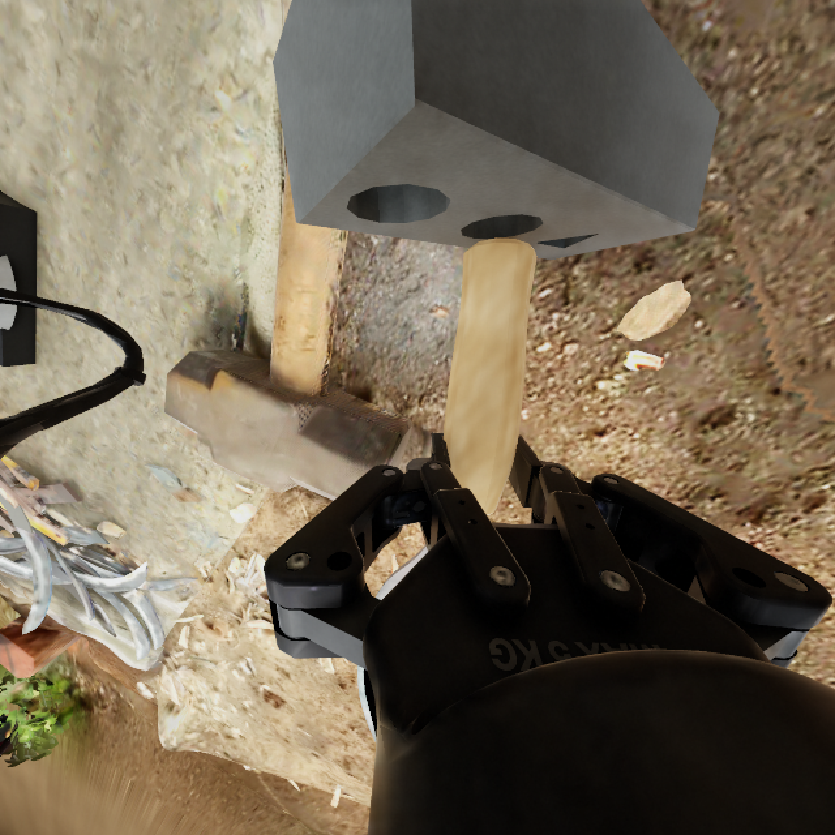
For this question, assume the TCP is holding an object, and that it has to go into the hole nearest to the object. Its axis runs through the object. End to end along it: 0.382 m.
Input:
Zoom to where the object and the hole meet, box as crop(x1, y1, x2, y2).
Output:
crop(330, 160, 650, 480)
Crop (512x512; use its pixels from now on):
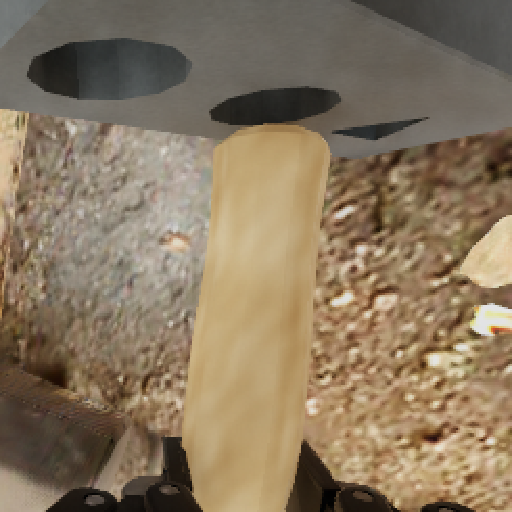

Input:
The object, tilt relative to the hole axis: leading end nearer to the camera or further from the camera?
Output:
Further

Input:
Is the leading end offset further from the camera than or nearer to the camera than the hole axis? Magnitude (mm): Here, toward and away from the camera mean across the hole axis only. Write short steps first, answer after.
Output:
Leading end at (271, 143), hole at (272, 108)
Gap along the axis ≈ 7.6 mm
Pushed straight in, it lands at (272, 113)
Its miss has a component of 4.9 px further from the camera
Scale that way ≈ 0.99 px/mm
Offset = 4.9 / 0.99 = 4.9 mm
=> Further, 4.9 mm

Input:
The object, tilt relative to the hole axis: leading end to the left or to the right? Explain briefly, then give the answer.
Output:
Leading end at (271, 143)
50 mm back along its center line: (252, 321)
If it were straight, that would be at (265, 320)
The difference has a component of 12.8 px to the left
At about 3.31 px/mm, that's 12.8 / 3.31 = 3.9 mm
Its rear end leans asin(3.9 / 50) = 4° that way, so its leading end points to the right
=> Right

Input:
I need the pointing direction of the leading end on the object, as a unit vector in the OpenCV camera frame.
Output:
[0.07, -0.98, -0.18]

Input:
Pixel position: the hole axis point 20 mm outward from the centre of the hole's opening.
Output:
(270, 189)
